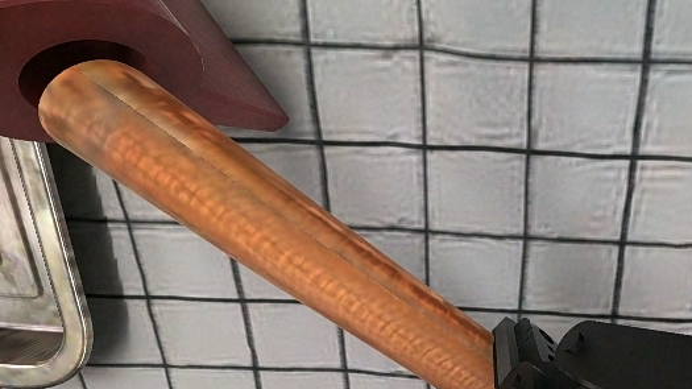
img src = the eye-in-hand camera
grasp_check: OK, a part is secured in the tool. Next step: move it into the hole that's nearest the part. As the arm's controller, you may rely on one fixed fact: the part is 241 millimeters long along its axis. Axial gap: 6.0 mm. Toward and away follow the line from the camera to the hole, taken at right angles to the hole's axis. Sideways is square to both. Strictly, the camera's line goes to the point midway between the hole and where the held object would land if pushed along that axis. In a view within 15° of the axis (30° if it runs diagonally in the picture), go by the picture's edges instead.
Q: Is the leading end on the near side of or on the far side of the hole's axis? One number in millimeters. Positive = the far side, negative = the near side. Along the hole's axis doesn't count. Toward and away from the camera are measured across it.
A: -3

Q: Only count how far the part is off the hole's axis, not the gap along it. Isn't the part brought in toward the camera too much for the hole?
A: Yes

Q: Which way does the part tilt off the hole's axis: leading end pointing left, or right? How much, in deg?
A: left, 17°

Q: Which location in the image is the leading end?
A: [94, 102]

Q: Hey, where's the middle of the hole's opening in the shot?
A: [94, 83]

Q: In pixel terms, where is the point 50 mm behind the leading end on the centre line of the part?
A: [289, 237]

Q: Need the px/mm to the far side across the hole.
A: 3.3

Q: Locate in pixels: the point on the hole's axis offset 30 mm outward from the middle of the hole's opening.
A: [185, 189]

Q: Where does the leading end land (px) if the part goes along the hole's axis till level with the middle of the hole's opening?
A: [73, 78]

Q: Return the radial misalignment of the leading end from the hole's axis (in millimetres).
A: 4 mm
